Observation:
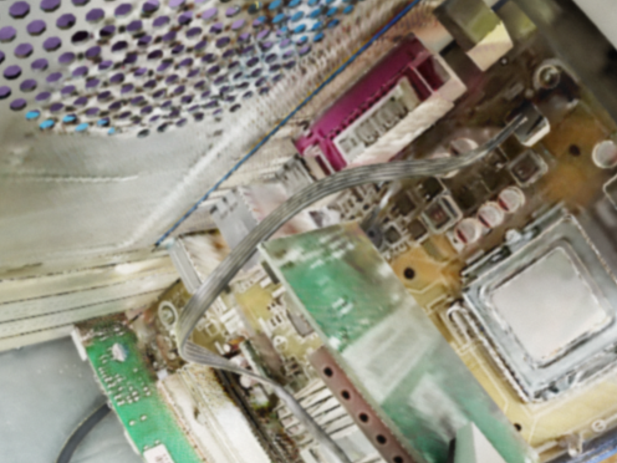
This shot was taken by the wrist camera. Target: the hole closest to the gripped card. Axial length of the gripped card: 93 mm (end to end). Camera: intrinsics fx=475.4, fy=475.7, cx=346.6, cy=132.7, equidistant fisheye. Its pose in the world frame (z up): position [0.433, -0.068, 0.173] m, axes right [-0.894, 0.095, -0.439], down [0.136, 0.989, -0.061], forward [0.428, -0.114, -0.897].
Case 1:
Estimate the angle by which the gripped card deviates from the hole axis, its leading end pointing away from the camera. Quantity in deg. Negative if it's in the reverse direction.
1
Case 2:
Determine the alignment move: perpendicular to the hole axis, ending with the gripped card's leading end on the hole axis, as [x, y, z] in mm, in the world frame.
[3.5, 2.1, 22.4]
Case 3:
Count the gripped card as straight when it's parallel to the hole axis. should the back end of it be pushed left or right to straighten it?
left
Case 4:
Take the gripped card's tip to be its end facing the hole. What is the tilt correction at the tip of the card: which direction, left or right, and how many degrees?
Right, 3°
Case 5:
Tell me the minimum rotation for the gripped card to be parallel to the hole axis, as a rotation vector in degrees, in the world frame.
[1, 0, -3]
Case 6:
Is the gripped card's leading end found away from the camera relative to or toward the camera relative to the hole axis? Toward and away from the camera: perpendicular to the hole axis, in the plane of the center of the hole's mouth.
away
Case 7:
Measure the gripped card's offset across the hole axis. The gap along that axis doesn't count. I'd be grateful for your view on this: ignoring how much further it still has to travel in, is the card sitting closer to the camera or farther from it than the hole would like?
farther
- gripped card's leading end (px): [303, 239]
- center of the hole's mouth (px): [133, 55]
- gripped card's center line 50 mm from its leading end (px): [421, 398]
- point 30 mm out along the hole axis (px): [174, 143]
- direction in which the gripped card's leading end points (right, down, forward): [-0.58, -0.75, 0.32]
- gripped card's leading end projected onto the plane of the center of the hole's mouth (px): [198, 59]
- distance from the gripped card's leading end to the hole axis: 22.8 mm
